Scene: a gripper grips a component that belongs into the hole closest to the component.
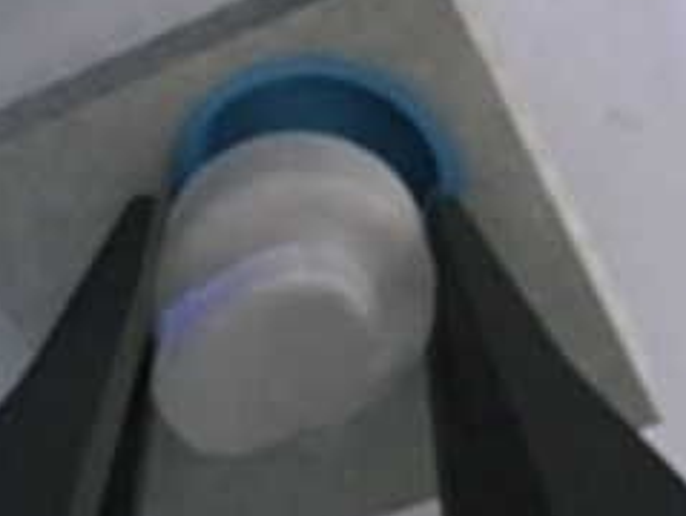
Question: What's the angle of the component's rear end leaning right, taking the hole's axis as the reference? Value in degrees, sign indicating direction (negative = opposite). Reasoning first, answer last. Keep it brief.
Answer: Leading end at [294, 253]
20 mm back along its center line: [297, 335]
If it were straight, that would be at [270, 352]
The difference has a component of 22.8 px right
At about 8.97 px/mm, that's 22.8 / 8.97 = 2.5 mm
Its rear end leans asin(2.5 / 20) = 7° that way, so its leading end points left
Final answer: 7

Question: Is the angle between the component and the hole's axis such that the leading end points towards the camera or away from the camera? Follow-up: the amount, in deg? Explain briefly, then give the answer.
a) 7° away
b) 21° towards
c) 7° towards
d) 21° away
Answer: If it were straight, the component would be seen about 34° from end-on
It's seen about 27° from end-on
Its rear end leans 34 - 27 = 7° towards the camera, so its leading end points away from the camera
Final answer: a

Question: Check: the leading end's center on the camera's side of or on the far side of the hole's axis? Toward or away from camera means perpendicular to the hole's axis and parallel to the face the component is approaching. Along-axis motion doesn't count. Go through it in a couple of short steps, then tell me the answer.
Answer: Leading end at [294, 253], hole at [314, 191]
Gap along the axis ≈ 12.9 mm
Pushed straight in, it lands at [306, 203]
Its miss has a component of 12.7 px away from the camera
Scale that way ≈ 6.23 px/mm
Offset = 12.7 / 6.23 = 2.0 mm
Final answer: far side

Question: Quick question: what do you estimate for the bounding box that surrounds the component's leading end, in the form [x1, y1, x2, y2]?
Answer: [163, 132, 422, 368]

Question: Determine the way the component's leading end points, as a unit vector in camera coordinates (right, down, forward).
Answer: [-0.10, -0.24, 0.97]

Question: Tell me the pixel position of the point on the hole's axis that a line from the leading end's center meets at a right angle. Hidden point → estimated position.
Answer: [302, 241]
